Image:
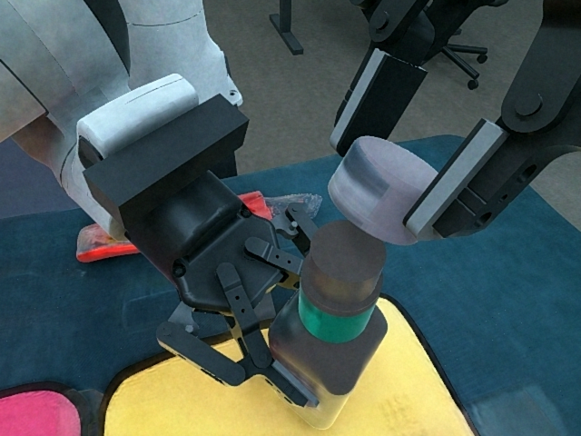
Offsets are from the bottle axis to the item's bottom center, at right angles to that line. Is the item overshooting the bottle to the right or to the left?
right

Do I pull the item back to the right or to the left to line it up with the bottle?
left

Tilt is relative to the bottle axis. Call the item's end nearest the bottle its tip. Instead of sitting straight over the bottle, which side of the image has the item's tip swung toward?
Left

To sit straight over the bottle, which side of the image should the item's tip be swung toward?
Right

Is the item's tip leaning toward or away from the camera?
It's leaning toward the camera.

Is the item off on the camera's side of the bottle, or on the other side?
the other side
